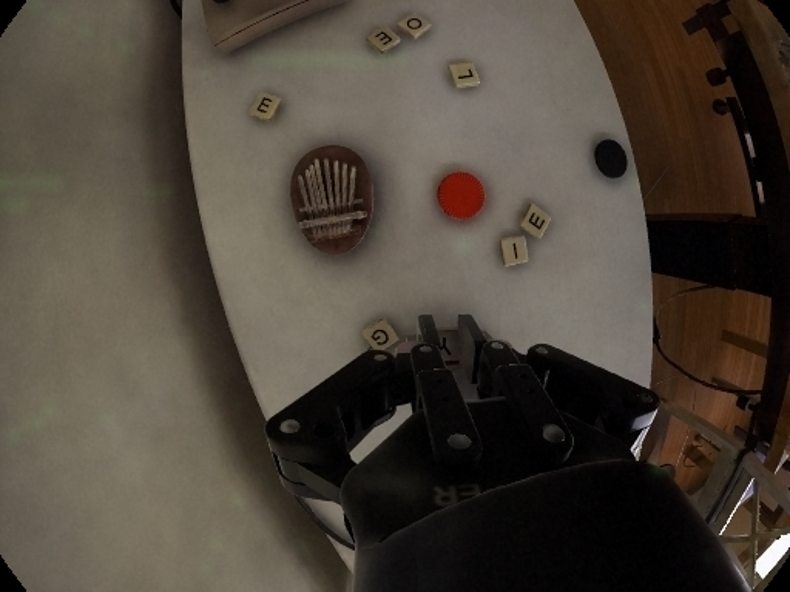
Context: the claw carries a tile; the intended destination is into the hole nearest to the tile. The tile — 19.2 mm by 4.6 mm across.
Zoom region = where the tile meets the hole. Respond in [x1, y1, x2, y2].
[350, 240, 510, 400]
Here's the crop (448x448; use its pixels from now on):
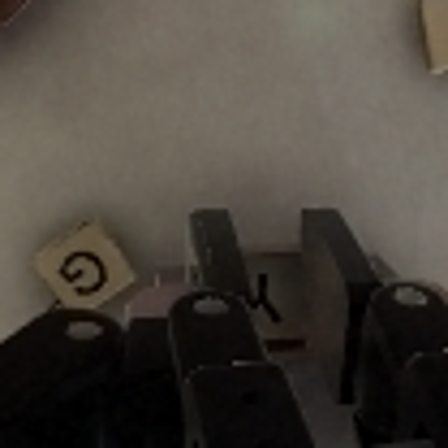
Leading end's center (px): [254, 337]
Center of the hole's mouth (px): [258, 346]
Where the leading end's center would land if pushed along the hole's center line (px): [254, 344]
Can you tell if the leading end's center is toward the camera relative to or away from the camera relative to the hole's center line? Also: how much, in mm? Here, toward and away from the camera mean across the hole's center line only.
Away, 1.2 mm
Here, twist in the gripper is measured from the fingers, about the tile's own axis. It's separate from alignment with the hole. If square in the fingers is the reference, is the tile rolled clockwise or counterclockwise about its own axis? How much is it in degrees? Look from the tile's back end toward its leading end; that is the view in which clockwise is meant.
Counterclockwise, 6 degrees
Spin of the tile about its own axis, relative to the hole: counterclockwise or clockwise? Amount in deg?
Counterclockwise, 6 degrees
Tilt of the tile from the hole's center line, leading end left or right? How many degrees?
Left, 3 degrees
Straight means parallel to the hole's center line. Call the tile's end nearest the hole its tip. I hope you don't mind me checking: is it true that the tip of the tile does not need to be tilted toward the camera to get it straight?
No
